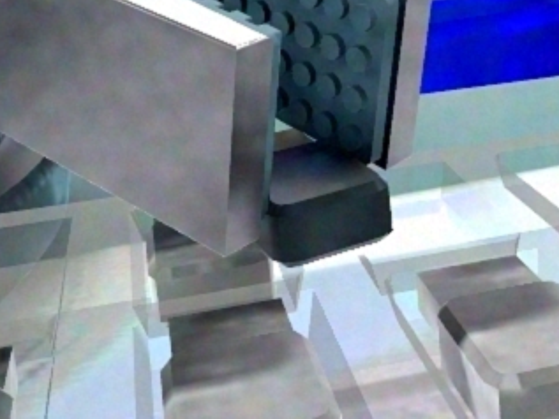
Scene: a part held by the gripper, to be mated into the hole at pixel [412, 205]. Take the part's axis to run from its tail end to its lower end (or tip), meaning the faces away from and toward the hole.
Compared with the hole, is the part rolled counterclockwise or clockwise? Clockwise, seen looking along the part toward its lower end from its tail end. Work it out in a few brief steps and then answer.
Across its lower end, its midline runs from (238, 230) to (351, 198)
Matched to the hole, that would run from (236, 226) to (354, 202)
So it's rolled about 11° counterclockwise
Final answer: Counterclockwise
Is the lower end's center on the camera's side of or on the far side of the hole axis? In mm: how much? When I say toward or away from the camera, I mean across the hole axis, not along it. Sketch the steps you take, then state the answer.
Lower end at (296, 214), hole at (412, 205)
Gap along the axis ≈ 5.5 mm
Pushed straight in, it lands at (300, 258)
Its miss has a component of 41.1 px towards the camera
Scale that way ≈ 2.79 px/mm
Offset = 41.1 / 2.79 = 14.7 mm
Final answer: 14.7 mm to the camera's side
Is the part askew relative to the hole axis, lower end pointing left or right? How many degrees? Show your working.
Lower end at (296, 214)
10 mm back along its center line: (286, 135)
If it were straight, that would be at (289, 134)
The difference has a component of 2.9 px left
At about 8.5 px/mm, that's 2.9 / 8.5 = 0.3 mm
Its tail end leans asin(0.3 / 10) = 2° that way, so its lower end points right
Final answer: 2° right
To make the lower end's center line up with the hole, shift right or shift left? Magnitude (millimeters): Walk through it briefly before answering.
Lower end at (296, 214), hole at (412, 205)
Gap along the axis ≈ 5.5 mm
Pushed straight in, it lands at (300, 258)
Its miss has a component of 115.5 px left
Scale that way ≈ 7.81 px/mm
Offset = 115.5 / 7.81 = 14.8 mm
Final answer: 14.8 mm right
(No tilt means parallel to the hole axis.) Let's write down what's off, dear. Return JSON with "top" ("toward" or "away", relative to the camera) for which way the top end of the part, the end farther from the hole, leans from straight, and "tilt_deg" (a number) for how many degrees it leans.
{"top": "toward", "tilt_deg": 3}
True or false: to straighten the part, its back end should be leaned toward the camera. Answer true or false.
false
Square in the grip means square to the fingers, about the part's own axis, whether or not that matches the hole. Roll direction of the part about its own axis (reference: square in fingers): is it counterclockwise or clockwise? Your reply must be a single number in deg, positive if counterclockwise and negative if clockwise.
-25
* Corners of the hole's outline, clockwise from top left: (318, 180), (443, 161), (526, 237), (371, 264)
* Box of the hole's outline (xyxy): [318, 161, 526, 264]
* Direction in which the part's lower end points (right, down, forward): [0.09, 0.98, 0.20]
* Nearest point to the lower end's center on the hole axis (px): (409, 166)
